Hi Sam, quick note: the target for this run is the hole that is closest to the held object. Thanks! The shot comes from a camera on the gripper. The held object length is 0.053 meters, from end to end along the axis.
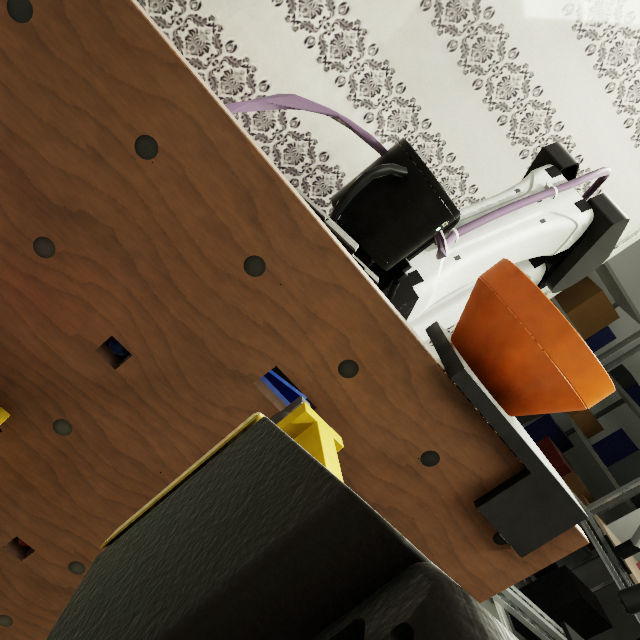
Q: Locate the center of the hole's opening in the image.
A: x=285, y=395
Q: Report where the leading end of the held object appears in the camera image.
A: x=283, y=417
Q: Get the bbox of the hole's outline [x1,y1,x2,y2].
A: [253, 366, 316, 423]
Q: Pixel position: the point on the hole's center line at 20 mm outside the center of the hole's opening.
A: x=278, y=433
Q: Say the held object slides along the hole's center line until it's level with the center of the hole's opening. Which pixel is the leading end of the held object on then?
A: x=287, y=387
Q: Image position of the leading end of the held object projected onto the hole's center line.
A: x=280, y=426
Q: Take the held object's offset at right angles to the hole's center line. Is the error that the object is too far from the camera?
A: No
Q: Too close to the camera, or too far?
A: Too close.
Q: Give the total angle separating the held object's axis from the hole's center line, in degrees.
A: 7
